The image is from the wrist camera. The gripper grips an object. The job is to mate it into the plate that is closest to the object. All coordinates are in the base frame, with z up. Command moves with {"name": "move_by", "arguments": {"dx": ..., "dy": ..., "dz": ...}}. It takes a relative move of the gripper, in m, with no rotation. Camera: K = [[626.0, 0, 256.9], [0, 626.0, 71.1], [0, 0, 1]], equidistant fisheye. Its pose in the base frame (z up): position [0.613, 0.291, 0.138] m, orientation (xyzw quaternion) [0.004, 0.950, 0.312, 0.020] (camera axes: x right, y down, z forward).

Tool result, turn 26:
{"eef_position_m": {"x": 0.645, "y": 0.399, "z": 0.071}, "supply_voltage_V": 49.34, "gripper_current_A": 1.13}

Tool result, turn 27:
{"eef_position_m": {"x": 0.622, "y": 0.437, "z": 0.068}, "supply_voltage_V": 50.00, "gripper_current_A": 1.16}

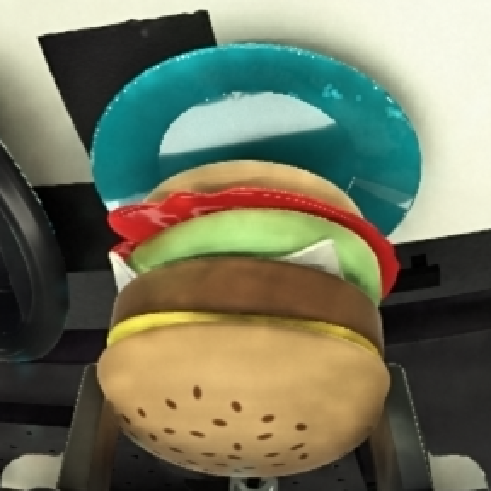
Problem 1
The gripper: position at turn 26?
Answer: {"x": 0.645, "y": 0.399, "z": 0.071}
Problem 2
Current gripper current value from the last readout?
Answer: 1.16 A
